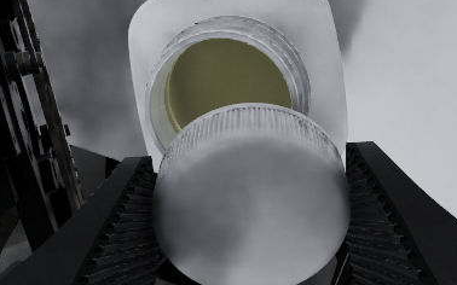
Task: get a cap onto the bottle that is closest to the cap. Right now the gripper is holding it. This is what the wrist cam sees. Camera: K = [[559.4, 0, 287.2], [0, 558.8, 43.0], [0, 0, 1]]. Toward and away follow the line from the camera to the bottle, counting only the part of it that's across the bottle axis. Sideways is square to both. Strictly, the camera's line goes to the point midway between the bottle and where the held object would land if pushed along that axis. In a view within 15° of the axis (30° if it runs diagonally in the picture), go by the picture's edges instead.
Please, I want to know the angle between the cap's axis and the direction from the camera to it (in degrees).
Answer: 35 degrees
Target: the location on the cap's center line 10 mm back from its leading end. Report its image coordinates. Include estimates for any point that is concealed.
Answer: (252, 216)
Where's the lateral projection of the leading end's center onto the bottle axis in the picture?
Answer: (213, 118)
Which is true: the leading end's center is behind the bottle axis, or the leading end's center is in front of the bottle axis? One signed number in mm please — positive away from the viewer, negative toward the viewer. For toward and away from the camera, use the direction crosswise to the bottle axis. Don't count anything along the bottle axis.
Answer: 9.5
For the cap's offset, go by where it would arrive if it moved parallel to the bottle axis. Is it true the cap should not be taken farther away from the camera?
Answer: Yes
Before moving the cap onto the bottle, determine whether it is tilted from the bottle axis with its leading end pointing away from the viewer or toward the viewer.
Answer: Toward
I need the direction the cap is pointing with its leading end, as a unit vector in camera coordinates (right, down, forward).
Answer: [-0.07, -0.36, 0.93]
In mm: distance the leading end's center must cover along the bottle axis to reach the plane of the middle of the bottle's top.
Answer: 8.9 mm
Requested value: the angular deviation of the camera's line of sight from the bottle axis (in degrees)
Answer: 16 degrees
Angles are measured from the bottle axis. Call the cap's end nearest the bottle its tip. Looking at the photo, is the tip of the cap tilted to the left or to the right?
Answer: To the left.
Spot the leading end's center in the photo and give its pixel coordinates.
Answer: (252, 185)
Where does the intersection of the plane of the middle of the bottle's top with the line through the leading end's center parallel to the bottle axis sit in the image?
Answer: (256, 171)
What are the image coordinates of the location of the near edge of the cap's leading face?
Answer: (295, 110)
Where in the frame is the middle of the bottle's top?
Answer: (220, 109)
